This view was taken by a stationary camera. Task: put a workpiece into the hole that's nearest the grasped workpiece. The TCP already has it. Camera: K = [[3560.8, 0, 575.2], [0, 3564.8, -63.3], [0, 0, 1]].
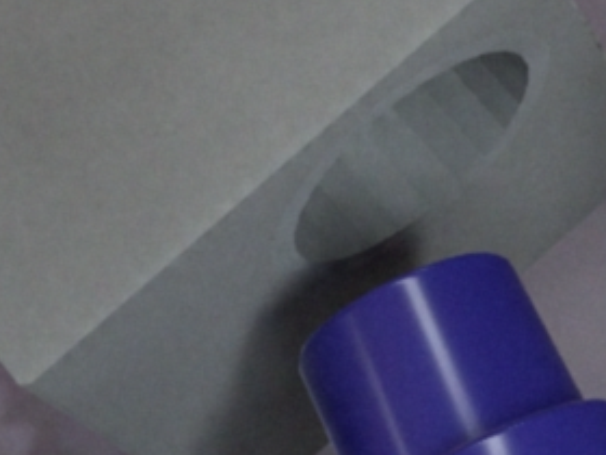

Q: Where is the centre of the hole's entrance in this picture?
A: [413, 157]
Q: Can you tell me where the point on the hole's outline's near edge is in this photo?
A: [379, 115]
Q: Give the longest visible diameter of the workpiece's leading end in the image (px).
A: 238 px
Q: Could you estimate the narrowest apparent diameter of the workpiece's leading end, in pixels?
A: 60 px
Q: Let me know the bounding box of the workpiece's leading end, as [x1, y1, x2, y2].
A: [293, 247, 507, 366]
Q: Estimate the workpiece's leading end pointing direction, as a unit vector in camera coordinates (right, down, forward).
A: [-0.44, -0.84, 0.32]
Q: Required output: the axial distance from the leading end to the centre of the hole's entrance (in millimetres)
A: 10.8 mm
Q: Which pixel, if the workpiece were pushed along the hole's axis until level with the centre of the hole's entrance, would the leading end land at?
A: [337, 232]
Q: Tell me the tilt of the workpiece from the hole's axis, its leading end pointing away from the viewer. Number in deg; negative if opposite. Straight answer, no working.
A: -3
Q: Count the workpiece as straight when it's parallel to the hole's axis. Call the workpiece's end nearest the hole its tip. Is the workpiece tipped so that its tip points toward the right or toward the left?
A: Its tip points toward the right.
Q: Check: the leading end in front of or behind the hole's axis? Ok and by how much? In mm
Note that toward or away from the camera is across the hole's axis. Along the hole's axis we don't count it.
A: Behind, 2.1 mm
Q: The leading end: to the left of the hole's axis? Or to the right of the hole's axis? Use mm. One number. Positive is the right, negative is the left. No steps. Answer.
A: -11.0
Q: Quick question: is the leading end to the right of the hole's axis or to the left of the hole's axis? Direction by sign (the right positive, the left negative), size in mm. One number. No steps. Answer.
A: -11.0
